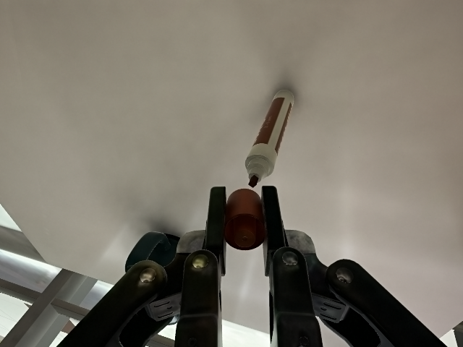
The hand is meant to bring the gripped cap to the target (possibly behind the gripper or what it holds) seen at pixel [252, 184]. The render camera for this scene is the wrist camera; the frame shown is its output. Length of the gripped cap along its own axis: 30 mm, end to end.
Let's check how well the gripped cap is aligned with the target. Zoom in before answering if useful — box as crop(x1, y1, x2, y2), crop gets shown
crop(170, 170, 270, 270)
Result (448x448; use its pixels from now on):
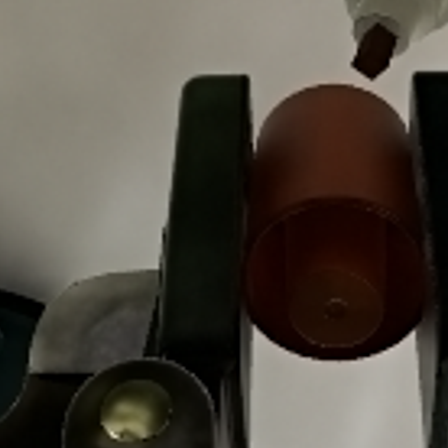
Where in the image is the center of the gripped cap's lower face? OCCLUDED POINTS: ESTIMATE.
(333, 152)
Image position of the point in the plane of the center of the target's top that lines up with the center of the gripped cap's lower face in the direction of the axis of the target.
(365, 67)
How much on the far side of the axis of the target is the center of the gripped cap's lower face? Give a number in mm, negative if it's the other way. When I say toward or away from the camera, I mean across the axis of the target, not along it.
0
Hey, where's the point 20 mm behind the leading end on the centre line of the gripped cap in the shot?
(335, 249)
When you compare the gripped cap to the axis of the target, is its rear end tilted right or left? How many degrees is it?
10° right
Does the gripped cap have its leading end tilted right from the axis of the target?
No
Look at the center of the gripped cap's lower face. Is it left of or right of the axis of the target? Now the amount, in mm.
0 mm
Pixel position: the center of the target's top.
(368, 67)
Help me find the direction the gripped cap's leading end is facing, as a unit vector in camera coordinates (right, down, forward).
[0.03, -0.40, 0.92]
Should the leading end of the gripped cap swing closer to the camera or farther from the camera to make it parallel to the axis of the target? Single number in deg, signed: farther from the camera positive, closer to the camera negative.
-21
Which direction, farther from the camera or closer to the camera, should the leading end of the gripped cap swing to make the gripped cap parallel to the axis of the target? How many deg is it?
21° closer
